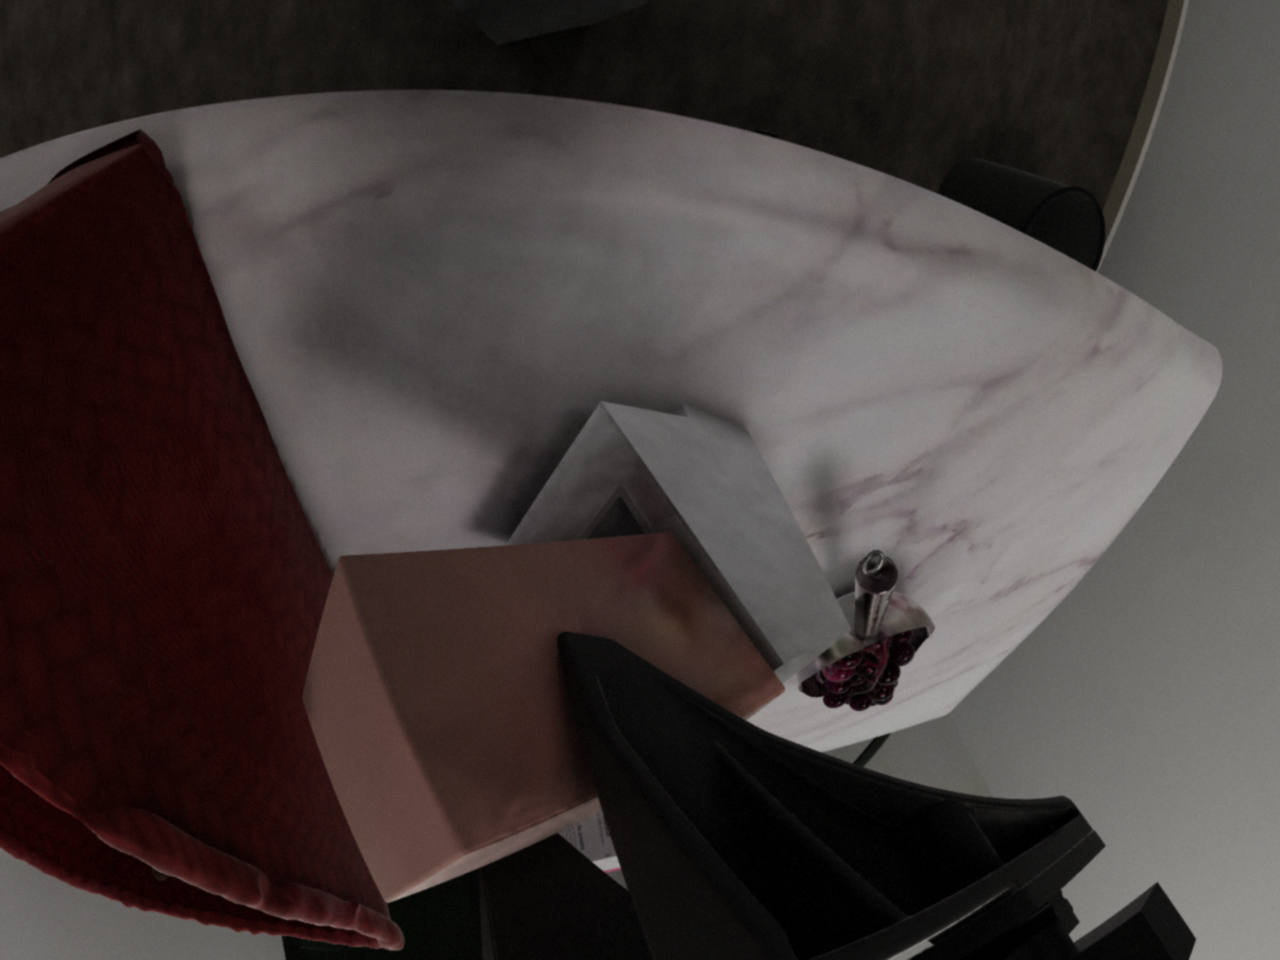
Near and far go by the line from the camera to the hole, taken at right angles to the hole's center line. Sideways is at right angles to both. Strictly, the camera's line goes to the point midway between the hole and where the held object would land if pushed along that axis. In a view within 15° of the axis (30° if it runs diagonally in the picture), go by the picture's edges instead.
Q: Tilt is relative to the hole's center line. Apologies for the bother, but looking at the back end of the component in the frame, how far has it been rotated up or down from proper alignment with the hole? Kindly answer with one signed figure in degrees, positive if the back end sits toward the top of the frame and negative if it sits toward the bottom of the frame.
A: -1.7°
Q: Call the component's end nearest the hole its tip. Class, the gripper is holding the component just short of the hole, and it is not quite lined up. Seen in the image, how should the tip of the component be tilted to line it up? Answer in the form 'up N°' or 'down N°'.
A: down 1.7°
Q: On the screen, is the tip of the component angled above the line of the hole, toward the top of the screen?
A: Yes
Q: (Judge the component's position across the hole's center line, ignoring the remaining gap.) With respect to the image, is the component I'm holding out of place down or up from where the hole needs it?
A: down
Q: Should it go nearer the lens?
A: No
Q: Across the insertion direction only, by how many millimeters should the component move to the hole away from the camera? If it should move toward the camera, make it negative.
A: +19.7 mm
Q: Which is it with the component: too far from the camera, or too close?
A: Too close to the camera, 19.7 mm.
